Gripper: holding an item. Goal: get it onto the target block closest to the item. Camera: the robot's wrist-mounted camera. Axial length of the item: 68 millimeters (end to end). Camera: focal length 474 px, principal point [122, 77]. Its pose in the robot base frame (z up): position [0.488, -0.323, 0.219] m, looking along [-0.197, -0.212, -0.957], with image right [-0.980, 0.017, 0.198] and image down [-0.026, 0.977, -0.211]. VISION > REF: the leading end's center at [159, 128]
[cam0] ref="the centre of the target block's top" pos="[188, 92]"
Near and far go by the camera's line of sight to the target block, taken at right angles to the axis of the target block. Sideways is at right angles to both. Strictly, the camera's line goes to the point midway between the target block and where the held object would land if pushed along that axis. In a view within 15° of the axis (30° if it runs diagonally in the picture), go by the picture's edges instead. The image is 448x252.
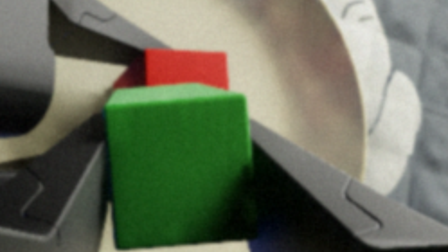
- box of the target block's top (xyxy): [144, 47, 233, 138]

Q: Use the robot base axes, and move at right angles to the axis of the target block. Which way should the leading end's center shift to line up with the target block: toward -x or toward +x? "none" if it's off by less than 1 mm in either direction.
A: -x

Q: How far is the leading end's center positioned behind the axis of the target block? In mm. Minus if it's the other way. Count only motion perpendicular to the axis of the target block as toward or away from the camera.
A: -18
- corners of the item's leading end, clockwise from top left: [113, 89], [197, 82], [204, 166], [121, 173]
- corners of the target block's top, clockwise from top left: [144, 47], [228, 50], [233, 138], [146, 138]

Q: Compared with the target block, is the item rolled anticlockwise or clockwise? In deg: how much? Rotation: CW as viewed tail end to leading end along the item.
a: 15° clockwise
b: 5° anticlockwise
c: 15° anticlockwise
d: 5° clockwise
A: b

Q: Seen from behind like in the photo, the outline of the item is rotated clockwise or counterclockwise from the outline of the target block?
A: counterclockwise

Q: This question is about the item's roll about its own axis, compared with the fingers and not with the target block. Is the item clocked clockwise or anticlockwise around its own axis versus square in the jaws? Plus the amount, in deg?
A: 6° anticlockwise

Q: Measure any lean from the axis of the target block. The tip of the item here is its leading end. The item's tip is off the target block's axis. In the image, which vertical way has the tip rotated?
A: Up

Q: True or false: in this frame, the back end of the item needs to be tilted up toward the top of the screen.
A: True
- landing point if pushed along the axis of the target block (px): [154, 130]

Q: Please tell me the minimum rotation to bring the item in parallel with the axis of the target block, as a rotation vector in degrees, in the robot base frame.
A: [14, -12, 0]

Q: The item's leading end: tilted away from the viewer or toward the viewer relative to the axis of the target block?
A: away
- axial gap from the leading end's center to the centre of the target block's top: 6 mm

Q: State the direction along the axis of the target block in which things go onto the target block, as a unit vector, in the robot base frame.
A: [0.00, 0.00, -1.00]
